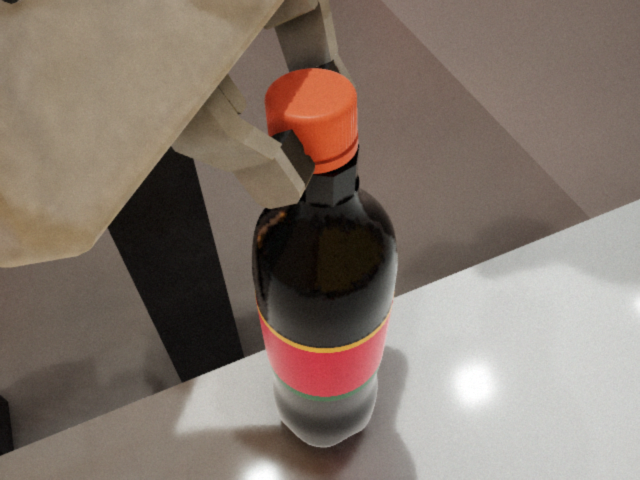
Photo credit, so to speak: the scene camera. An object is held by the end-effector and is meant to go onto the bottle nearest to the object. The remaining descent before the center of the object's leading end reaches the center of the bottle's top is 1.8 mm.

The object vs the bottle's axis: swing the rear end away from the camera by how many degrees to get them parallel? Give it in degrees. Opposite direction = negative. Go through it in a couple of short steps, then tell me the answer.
If it were straight, the object would be seen about 47° from end-on
It's seen about 50° from end-on
Its rear end leans 50 - 47 = 3° away from the camera, so its leading end points toward the camera
Answer: -3
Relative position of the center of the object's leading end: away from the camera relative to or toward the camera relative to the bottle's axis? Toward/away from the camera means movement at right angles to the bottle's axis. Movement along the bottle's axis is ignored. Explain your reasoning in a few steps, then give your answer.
Leading end at x=313, y=144, bottle at x=323, y=151
Gap along the axis ≈ 1.8 mm
Pushed straight on, it lands at x=313, y=148
Its miss has a component of 3.2 px away from the camera
Scale that way ≈ 2.02 px/mm
Offset = 3.2 / 2.02 = 1.6 mm
Answer: Away
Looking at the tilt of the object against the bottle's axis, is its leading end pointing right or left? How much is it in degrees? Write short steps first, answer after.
Leading end at x=313, y=144
20 mm back along its center line: x=310, y=95
If it were straight, that would be at x=312, y=97
The difference has a component of 1.9 px left
At about 3.16 px/mm, that's 1.9 / 3.16 = 0.6 mm
Its rear end leans asin(0.6 / 20) = 2° that way, so its leading end points right
Answer: Right, 2°
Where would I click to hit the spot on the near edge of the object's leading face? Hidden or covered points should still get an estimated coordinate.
x=313, y=175
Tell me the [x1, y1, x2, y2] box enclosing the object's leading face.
[269, 117, 357, 174]
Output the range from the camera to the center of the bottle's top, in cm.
20.2 cm
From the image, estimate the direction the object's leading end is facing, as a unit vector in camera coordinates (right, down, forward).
[0.04, 0.65, 0.76]
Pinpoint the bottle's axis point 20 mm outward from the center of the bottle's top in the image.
x=323, y=105
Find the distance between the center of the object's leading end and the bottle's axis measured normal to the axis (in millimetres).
3.8 mm
